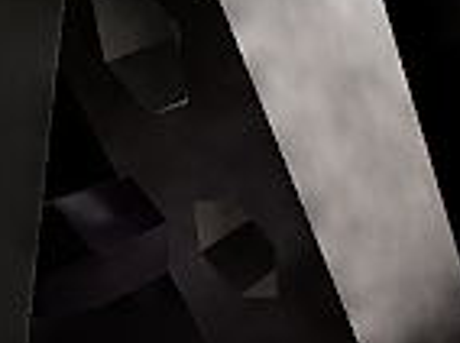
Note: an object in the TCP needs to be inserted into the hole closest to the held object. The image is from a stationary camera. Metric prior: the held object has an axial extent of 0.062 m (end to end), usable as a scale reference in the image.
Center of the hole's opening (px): [235, 250]
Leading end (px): [133, 227]
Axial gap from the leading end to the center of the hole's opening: 9 mm
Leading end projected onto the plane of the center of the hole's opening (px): [197, 189]
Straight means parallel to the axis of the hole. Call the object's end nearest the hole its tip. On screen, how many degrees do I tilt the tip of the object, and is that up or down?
4.9°, up
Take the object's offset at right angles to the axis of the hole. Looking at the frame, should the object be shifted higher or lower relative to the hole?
Lower
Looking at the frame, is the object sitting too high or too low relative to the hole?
Too high
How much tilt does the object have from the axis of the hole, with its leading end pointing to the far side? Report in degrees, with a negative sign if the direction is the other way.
6.1
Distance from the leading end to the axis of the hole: 8 mm
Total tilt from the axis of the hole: 7.8°
